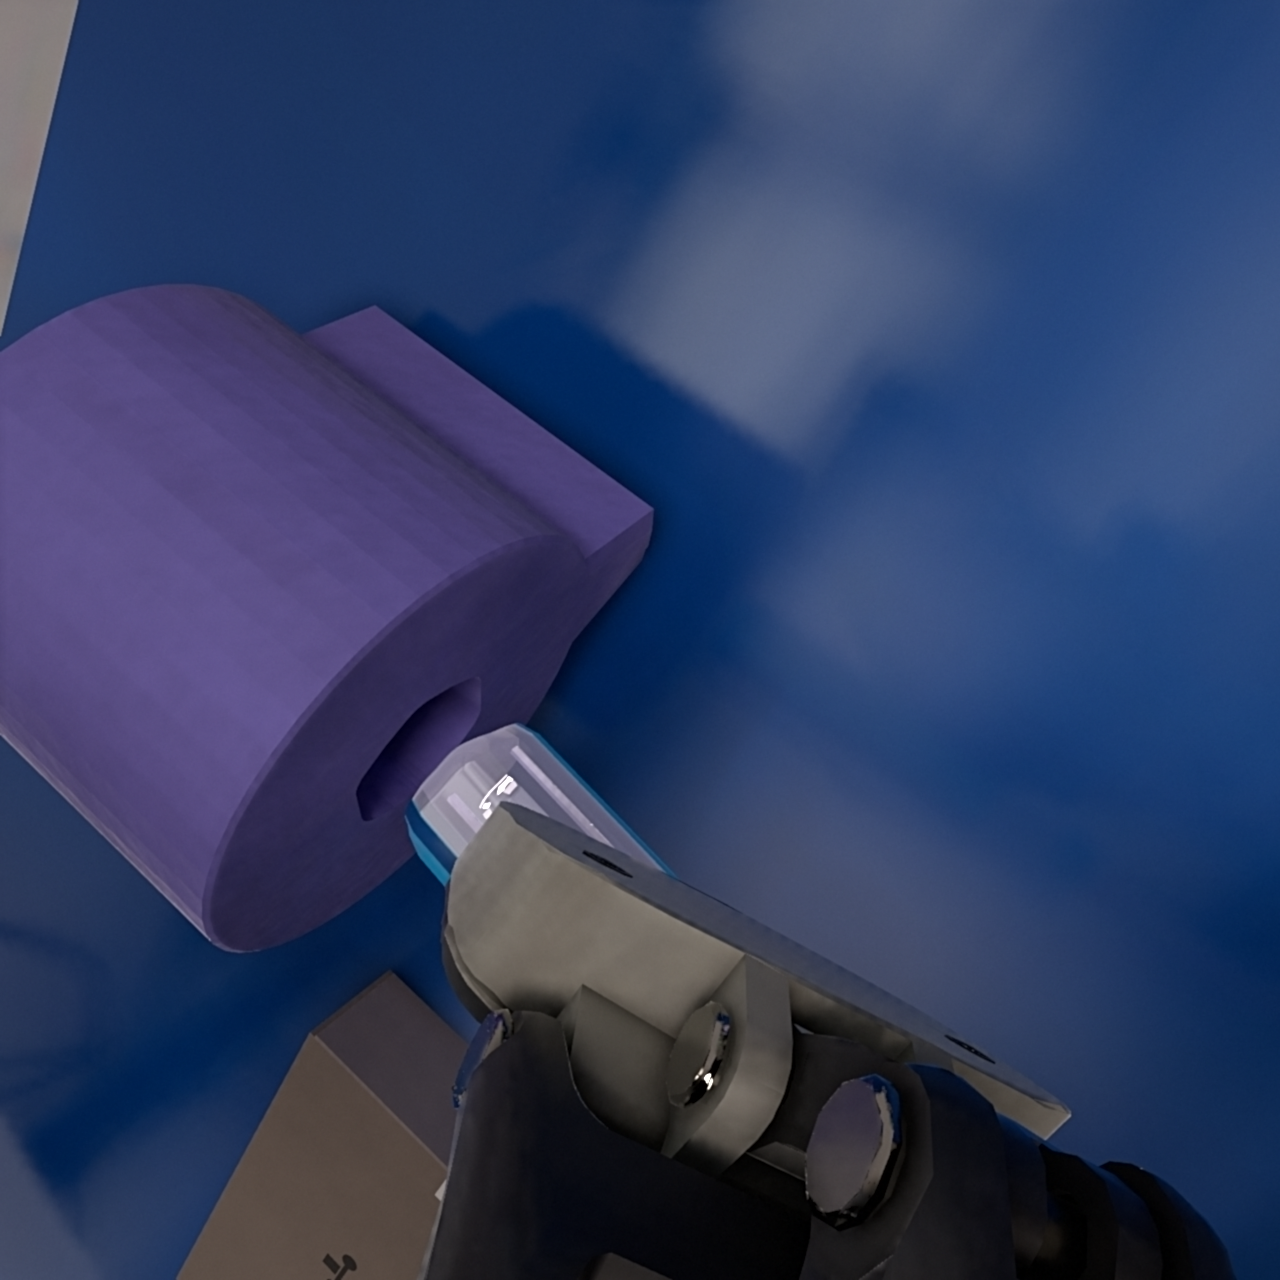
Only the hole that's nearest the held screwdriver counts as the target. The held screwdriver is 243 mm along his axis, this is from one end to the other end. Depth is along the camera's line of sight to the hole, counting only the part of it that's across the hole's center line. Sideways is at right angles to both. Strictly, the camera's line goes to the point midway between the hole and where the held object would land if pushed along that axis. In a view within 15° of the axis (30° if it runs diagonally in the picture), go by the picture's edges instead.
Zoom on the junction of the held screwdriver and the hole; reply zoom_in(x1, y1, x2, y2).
zoom_in(320, 610, 610, 900)
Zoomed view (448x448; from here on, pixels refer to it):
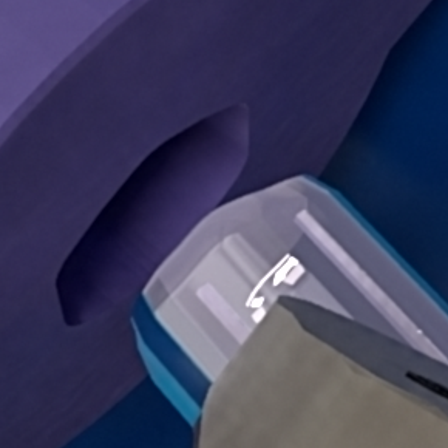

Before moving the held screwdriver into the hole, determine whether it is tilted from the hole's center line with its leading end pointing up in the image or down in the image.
up

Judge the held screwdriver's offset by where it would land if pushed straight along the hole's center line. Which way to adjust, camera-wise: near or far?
Near.

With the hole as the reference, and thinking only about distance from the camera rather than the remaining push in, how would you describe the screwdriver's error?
Further from the camera than the target

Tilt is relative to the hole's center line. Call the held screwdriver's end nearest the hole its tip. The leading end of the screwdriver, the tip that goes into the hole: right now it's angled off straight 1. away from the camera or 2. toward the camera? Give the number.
1

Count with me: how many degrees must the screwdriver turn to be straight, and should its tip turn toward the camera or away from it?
5 degrees, toward the camera.

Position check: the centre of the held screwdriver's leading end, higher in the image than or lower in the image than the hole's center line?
higher

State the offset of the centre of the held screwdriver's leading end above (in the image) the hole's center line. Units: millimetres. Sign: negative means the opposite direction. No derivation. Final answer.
1

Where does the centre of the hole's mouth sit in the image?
(158, 215)

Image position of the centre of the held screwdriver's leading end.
(213, 249)

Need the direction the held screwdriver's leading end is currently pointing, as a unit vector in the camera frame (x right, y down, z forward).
[-0.68, -0.64, 0.35]

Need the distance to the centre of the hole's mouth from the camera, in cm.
15.0 cm

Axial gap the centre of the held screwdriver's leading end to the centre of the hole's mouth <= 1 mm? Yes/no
no

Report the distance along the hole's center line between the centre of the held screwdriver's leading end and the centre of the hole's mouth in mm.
5 mm

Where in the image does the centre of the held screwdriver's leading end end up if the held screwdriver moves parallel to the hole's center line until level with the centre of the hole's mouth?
(169, 211)
